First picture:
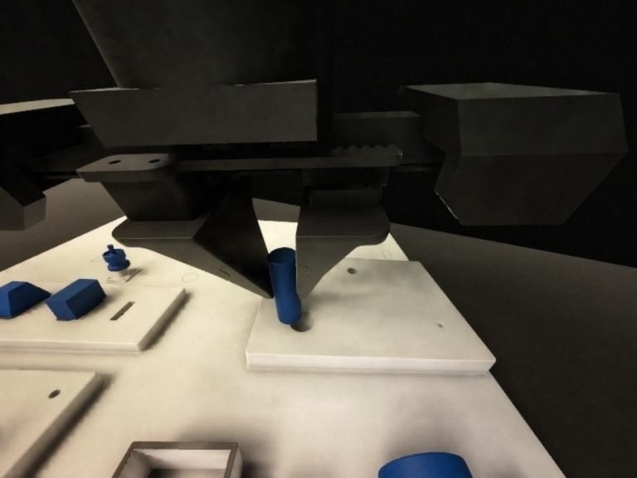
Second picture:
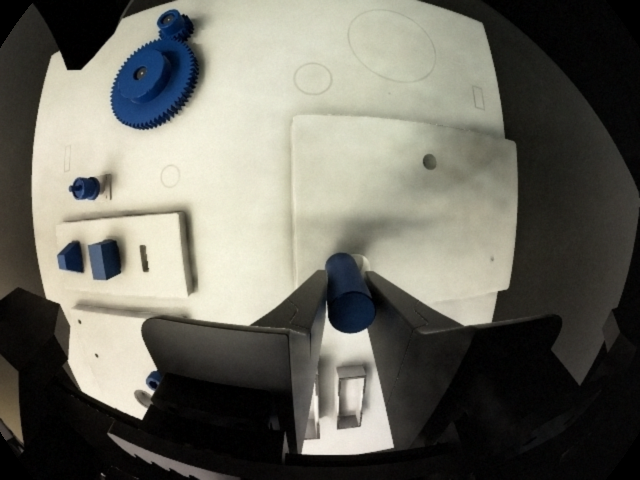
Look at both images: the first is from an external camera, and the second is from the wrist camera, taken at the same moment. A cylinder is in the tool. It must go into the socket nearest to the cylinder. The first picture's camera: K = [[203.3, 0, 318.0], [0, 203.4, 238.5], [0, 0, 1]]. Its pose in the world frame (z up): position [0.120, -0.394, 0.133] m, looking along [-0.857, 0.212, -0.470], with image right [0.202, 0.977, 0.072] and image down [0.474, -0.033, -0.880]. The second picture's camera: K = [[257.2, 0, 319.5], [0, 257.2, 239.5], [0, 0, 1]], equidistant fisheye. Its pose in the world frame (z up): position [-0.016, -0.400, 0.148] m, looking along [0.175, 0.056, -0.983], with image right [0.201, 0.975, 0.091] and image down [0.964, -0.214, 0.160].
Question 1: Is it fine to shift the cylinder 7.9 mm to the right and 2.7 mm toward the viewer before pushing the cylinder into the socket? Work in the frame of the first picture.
Not yet. Tilt the cylinder's back end 5° to the right and 3° away from the viewer, pivoting on its leading end. Then make that move, and push it straight in.
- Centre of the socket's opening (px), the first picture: (301, 320)
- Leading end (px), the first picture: (290, 314)
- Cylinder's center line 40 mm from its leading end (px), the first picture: (284, 267)
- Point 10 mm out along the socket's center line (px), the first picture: (302, 310)
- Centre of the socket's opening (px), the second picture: (354, 269)
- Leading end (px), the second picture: (340, 267)
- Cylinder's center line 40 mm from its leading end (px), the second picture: (349, 302)
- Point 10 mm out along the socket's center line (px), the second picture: (359, 274)
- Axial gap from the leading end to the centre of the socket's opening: 3.2 mm
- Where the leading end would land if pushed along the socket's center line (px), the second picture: (339, 266)
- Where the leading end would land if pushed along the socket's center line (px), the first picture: (290, 317)
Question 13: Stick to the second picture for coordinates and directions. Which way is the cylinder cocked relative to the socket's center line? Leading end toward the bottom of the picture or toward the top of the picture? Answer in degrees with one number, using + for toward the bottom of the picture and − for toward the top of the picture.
-3
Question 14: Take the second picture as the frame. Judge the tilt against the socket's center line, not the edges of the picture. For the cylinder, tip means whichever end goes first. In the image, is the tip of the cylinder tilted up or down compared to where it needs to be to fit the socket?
up
